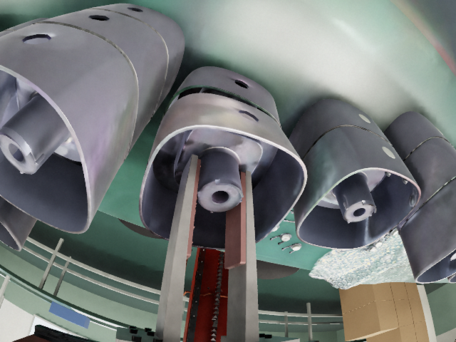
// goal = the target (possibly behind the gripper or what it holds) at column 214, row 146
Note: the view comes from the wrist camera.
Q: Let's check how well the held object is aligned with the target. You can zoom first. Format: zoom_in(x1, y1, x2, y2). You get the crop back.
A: zoom_in(110, 0, 370, 260)
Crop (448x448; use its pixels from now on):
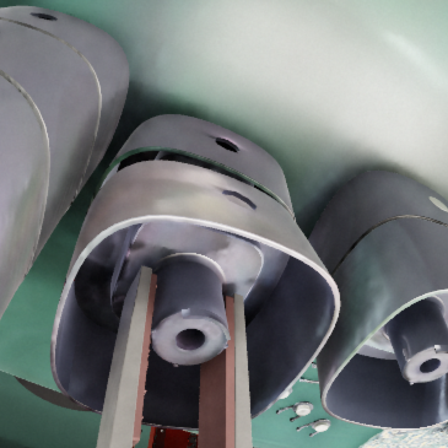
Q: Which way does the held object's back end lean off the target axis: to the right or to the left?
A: Right
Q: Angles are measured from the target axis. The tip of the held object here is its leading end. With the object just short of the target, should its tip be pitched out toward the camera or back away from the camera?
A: Out toward the camera
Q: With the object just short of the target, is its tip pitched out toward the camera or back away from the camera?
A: Back away from the camera
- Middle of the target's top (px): [181, 252]
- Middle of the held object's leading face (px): [181, 270]
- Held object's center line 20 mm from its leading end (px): [185, 303]
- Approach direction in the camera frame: [0.07, -0.67, 0.74]
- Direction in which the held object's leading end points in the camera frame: [-0.11, -0.61, 0.78]
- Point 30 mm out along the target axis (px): [171, 304]
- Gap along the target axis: 10 mm
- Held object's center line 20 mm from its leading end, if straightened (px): [174, 306]
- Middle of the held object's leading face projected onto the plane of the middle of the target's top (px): [184, 254]
